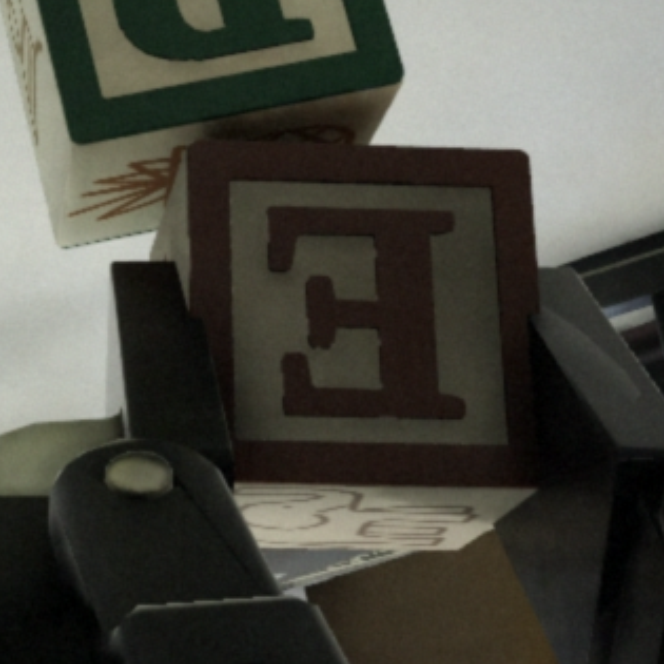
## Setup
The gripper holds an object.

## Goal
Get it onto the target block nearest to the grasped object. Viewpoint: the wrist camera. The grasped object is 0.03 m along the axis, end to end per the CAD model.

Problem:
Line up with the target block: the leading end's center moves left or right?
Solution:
left
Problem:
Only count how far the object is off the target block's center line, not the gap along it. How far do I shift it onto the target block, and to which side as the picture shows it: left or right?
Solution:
8.5 mm to the left
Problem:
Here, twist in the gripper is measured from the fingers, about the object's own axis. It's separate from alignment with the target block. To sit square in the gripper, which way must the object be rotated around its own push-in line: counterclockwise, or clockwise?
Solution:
It must be rotated counterclockwise, by 2 degrees.
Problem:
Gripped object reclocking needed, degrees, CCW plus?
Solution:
+2°
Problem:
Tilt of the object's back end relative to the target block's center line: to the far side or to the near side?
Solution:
near side
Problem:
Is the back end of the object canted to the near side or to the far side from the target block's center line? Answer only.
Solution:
near side
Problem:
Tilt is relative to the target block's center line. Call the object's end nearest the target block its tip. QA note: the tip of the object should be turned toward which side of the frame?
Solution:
Left
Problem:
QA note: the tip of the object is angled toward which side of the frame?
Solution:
Right
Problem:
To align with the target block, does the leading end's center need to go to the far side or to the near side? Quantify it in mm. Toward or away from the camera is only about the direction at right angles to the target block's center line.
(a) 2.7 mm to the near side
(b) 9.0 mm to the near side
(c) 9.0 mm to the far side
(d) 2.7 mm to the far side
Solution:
a
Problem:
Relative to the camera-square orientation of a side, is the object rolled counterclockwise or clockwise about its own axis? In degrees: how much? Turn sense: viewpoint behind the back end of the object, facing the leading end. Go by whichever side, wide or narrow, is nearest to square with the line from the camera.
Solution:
clockwise, 12°
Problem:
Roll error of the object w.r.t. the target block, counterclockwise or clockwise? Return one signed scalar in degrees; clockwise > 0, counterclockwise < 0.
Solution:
2
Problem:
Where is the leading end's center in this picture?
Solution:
(325, 203)
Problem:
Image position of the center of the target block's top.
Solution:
(220, 171)
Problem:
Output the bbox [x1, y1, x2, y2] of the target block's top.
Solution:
[55, 78, 410, 253]
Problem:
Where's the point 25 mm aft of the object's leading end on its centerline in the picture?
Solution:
(336, 470)
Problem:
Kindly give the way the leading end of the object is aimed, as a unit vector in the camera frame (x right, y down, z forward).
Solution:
[0.00, -0.96, 0.30]
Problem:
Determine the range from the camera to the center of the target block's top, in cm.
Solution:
17.8 cm
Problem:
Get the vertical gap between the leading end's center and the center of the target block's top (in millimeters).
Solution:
4.8 mm
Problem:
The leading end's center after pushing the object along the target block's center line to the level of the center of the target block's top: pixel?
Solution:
(312, 155)
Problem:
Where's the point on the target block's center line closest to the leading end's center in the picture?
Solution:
(233, 220)
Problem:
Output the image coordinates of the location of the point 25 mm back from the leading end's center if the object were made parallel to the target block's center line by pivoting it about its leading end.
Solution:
(397, 465)
